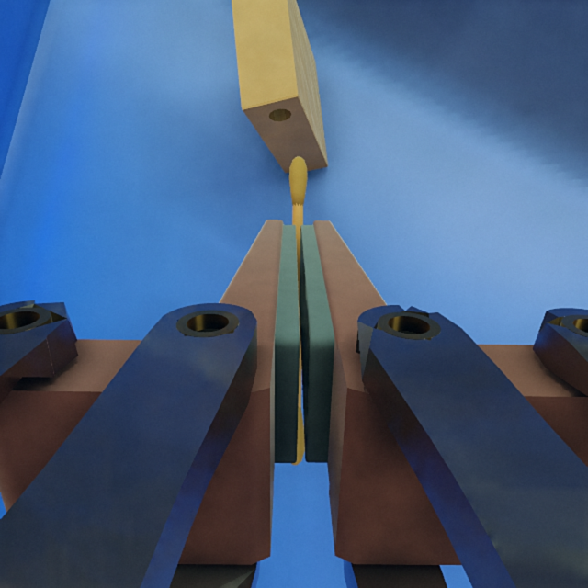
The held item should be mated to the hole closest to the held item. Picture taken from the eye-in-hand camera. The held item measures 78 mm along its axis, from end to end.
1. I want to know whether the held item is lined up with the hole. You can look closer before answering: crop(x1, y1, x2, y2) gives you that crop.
crop(170, 70, 410, 310)
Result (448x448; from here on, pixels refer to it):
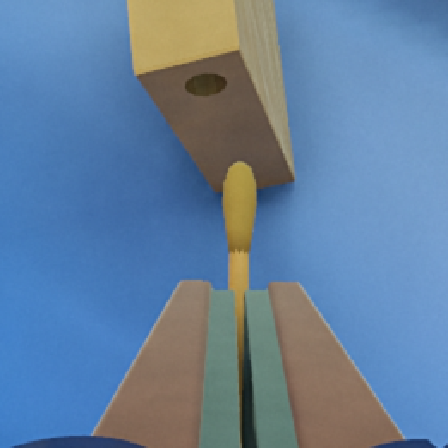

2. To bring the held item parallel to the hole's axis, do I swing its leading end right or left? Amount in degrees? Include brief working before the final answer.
Leading end at [240, 164]
20 mm back along its center line: [238, 300]
If it were straight, that would be at [255, 299]
The difference has a component of 16.8 px left
At about 7.24 px/mm, that's 16.8 / 7.24 = 2.3 mm
Its tail end leans asin(2.3 / 20) = 7° that way, so its leading end points right
So: Left, 7°

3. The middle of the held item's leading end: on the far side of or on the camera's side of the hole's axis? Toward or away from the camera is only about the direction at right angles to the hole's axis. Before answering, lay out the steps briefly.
Leading end at [240, 164], hole at [205, 85]
Gap along the axis ≈ 13.5 mm
Pushed straight in, it lands at [230, 76]
Its miss has a component of 5.4 px towards the camera
Scale that way ≈ 3.8 px/mm
Offset = 5.4 / 3.8 = 1.4 mm
So: Camera's side

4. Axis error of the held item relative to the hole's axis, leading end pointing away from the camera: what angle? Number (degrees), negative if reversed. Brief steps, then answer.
If it were straight, the held item would be seen about 64° from end-on
It's seen about 65° from end-on
Its tail end leans 65 - 64 = 1° away from the camera, so its leading end points towards the camera
So: -1
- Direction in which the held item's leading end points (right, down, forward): [0.01, -0.99, 0.15]
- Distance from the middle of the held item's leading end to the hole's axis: 3.9 mm
